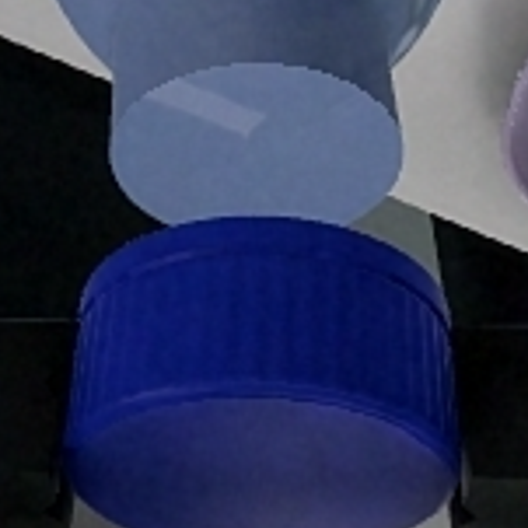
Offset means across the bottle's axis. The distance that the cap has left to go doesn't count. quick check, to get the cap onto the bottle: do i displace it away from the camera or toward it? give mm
toward the camera, 7 mm
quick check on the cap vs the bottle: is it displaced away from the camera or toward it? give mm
away from the camera, 7 mm
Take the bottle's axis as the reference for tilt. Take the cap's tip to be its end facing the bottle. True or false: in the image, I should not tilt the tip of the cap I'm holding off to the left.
False
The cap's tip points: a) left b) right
b
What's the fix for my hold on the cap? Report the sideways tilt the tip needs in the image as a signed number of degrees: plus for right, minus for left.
-4°
